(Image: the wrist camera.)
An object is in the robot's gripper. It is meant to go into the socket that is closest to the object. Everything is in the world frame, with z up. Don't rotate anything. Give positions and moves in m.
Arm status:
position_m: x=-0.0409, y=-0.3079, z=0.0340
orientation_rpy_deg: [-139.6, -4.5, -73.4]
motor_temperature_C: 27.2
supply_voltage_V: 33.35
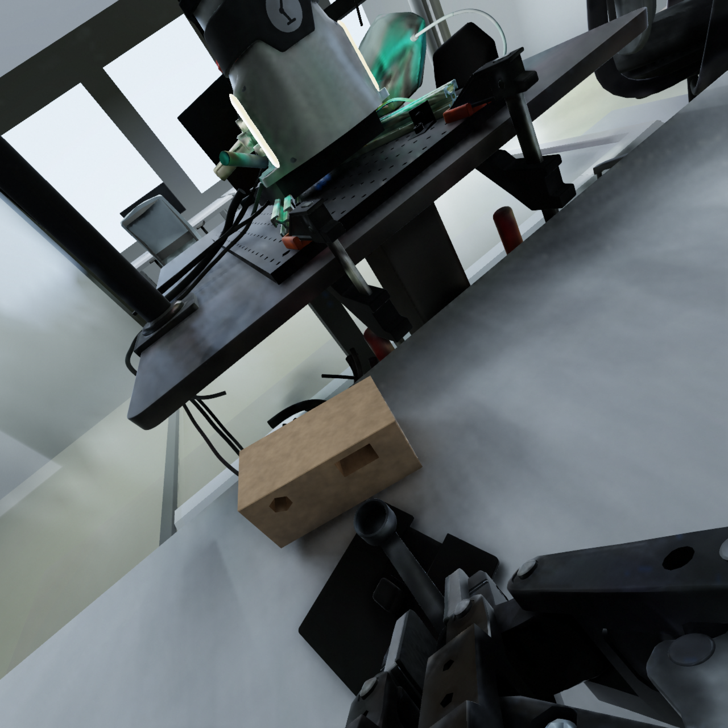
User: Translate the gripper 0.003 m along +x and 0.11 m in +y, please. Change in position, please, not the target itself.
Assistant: x=0.0030, y=0.1100, z=0.0000
